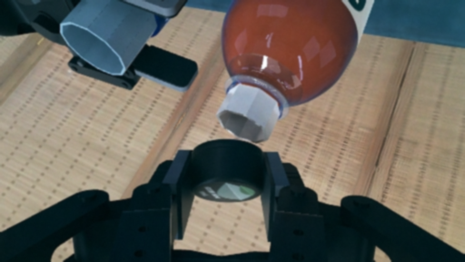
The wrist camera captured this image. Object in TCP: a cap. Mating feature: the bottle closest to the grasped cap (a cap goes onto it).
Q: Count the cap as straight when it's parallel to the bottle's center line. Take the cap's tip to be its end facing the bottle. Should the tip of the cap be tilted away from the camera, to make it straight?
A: No

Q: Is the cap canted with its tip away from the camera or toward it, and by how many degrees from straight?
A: Tip away from the camera, 7°

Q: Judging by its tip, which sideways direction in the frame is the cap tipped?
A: Left

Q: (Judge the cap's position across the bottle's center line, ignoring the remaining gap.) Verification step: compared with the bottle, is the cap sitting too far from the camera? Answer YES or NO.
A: YES

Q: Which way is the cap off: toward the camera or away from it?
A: Away from the camera, 2.2 mm.
